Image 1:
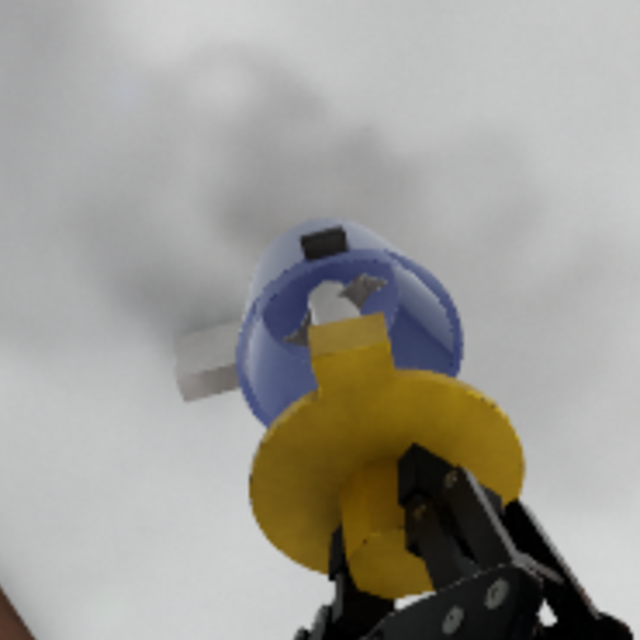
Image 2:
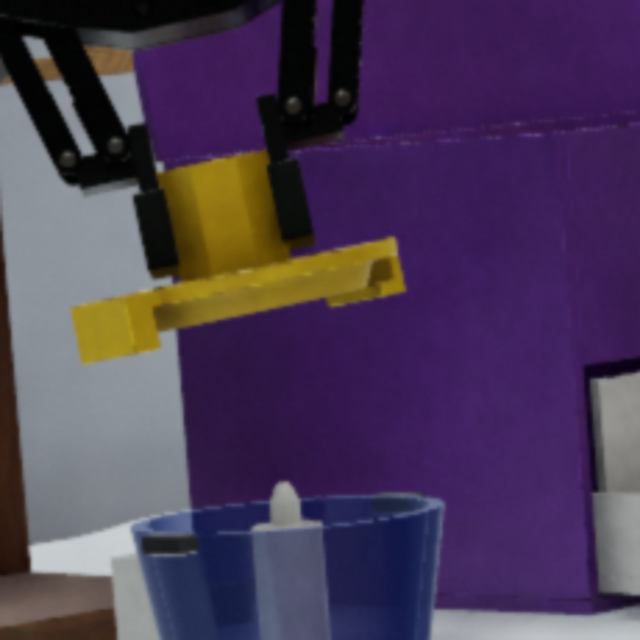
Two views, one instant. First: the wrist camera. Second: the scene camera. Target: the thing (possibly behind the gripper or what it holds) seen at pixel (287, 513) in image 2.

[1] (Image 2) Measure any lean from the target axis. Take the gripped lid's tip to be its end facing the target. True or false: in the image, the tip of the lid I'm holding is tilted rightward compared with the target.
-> True
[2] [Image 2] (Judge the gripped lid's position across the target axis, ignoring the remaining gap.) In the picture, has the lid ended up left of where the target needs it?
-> Yes
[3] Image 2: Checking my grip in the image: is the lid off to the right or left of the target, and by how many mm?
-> Left, 5 mm
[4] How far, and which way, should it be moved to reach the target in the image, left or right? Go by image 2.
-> 5 mm right
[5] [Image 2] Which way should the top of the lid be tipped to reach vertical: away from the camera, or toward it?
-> toward
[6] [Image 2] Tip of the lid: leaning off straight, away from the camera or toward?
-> Toward
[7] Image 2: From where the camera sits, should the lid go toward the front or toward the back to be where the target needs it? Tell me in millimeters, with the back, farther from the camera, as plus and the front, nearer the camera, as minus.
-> +4 mm
